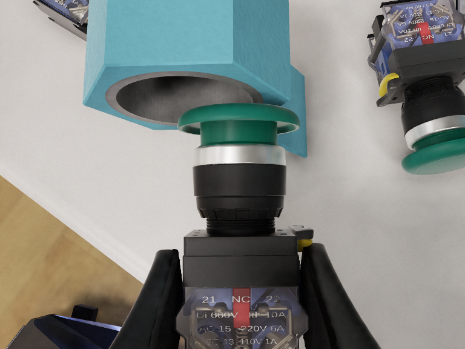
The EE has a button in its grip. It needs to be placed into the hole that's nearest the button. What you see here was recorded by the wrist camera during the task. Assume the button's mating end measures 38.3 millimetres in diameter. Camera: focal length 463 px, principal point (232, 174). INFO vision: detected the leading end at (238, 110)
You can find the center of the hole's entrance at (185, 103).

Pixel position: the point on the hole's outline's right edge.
(252, 104)

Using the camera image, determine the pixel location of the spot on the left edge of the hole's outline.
(117, 102)

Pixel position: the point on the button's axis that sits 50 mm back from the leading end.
(240, 270)

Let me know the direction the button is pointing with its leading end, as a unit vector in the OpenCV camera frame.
[-0.01, -1.00, 0.04]

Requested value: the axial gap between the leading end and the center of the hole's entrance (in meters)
0.0035 m

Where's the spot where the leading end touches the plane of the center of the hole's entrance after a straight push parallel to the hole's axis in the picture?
(238, 99)

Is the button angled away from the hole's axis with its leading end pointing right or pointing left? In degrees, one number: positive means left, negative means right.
1

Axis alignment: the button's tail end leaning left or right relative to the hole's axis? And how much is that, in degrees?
Right, 1°

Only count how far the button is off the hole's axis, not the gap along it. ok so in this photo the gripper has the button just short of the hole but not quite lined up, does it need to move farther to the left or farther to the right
farther to the left

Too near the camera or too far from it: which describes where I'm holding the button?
Too near the camera.

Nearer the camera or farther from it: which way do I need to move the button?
Farther from it.

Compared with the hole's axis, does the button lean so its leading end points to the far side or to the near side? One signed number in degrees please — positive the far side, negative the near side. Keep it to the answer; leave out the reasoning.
-9

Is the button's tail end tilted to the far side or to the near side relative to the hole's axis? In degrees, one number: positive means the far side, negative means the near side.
9
